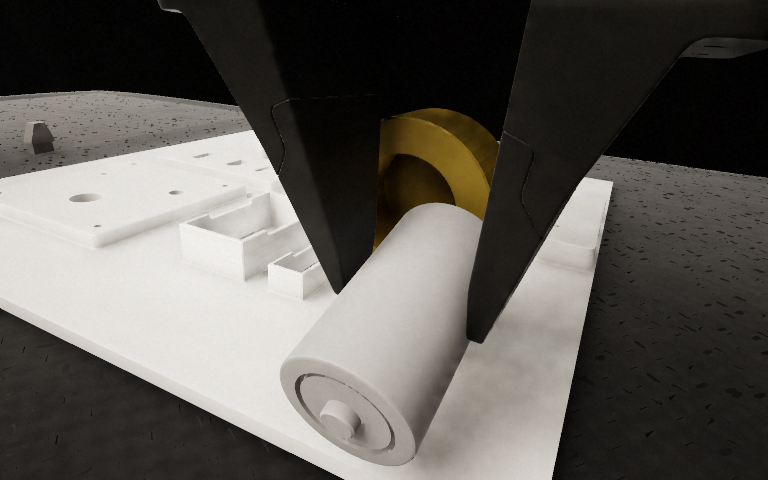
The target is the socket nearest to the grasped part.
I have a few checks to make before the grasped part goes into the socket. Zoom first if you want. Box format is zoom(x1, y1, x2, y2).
zoom(190, 80, 580, 470)
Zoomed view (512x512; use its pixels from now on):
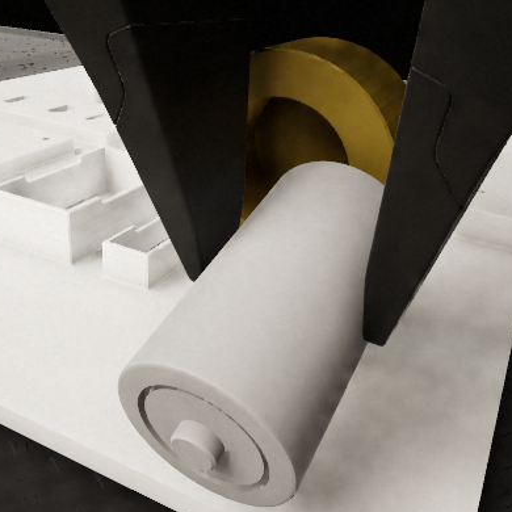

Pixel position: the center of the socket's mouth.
(279, 170)

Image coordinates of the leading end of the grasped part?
(340, 223)

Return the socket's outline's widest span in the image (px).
147

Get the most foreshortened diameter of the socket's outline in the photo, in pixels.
127

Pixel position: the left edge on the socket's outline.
(215, 160)

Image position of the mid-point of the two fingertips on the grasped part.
(279, 303)

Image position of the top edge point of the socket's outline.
(280, 96)

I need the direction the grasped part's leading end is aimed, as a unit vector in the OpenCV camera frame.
[0.47, -0.56, 0.68]

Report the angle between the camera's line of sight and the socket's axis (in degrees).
30

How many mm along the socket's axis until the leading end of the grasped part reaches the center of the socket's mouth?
4.1 mm

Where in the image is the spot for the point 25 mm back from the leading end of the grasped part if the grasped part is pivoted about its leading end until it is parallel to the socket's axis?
(295, 269)

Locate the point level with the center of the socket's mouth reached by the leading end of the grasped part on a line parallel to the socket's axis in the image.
(346, 217)

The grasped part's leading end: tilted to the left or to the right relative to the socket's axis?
right

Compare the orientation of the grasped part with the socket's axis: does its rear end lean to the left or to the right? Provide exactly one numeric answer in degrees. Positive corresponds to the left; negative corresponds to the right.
2

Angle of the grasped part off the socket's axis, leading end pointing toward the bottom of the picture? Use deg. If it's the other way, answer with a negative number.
-16

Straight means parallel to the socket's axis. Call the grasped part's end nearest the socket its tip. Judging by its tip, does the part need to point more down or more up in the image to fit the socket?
down

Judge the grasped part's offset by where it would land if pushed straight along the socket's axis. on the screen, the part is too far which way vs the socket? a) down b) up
a

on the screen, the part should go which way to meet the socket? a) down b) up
b
